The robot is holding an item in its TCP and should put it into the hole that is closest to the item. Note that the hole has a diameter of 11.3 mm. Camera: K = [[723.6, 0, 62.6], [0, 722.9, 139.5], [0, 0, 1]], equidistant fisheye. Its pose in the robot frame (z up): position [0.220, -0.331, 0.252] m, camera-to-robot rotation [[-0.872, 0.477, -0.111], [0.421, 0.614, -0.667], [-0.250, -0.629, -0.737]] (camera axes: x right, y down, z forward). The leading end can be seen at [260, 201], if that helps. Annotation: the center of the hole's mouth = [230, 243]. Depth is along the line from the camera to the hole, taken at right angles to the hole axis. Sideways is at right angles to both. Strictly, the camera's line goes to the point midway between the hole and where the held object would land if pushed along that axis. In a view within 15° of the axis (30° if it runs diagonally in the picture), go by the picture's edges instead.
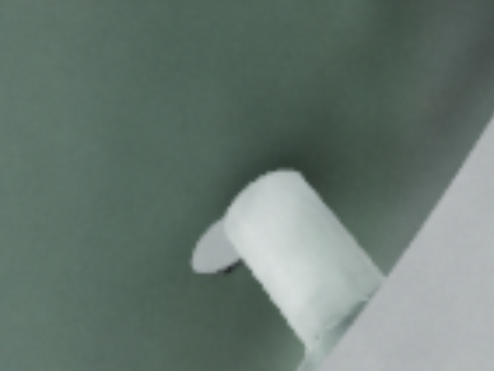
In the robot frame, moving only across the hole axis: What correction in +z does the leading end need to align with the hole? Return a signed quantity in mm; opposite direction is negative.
-7.1
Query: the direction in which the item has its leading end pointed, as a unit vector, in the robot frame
[-0.02, -1.00, 0.05]
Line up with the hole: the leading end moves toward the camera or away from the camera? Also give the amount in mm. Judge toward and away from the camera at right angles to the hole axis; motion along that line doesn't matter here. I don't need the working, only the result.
Away, 5.5 mm
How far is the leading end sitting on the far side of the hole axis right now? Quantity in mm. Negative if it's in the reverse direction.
-5.5
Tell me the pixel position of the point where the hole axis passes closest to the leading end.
[239, 253]
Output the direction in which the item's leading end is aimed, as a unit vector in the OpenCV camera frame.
[-0.41, -0.66, 0.63]
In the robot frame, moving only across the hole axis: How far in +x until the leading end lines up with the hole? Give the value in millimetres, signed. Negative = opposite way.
3.9
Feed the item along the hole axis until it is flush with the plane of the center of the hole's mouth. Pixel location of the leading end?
[251, 191]
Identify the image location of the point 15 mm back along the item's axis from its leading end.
[336, 300]
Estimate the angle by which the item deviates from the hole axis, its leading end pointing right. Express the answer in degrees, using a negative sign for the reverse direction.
4.1
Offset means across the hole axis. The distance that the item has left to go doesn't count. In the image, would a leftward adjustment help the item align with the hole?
Yes
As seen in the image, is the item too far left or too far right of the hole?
Too far right
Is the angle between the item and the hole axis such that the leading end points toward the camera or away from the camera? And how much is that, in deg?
Toward, 7.8 deg
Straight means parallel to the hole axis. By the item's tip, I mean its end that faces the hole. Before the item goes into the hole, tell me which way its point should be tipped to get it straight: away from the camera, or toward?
Away
